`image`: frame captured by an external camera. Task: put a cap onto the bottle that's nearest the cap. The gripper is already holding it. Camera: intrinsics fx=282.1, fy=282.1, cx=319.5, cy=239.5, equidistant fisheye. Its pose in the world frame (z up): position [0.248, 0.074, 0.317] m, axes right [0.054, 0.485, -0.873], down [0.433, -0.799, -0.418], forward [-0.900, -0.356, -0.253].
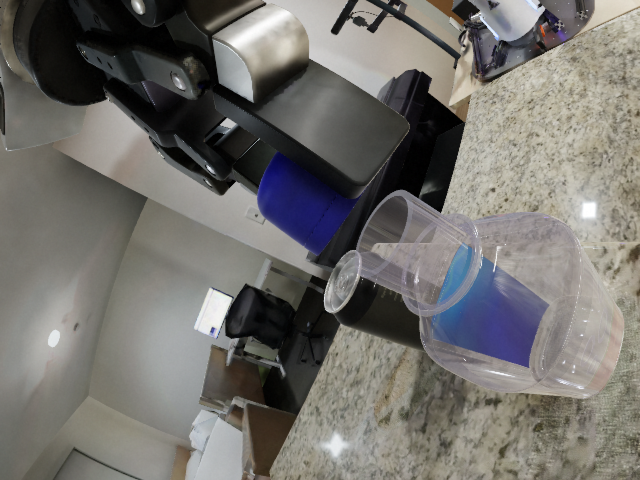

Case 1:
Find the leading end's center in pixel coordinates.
(351, 205)
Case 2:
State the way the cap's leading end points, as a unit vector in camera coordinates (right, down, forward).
[0.83, 0.56, 0.01]
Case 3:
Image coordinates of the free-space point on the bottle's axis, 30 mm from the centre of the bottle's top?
(276, 178)
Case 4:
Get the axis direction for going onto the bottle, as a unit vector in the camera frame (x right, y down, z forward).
[0.87, 0.42, 0.25]
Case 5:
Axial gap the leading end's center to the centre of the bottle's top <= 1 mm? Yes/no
No
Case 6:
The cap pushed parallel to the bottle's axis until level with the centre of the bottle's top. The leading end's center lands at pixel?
(383, 223)
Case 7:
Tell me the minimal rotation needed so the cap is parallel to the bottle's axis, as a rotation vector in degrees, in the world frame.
[3, 16, 0]
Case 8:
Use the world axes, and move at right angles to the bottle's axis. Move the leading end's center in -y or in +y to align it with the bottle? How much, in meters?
0.0021 m -y
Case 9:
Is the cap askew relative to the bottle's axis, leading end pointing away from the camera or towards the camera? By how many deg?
15 deg towards
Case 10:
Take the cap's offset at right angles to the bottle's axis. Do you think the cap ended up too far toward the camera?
No
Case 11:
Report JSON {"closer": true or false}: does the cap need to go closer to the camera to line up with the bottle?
{"closer": true}
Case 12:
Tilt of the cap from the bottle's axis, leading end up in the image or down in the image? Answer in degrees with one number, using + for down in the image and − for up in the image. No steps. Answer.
6
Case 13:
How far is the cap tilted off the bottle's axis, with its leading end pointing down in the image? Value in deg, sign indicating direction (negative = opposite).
6
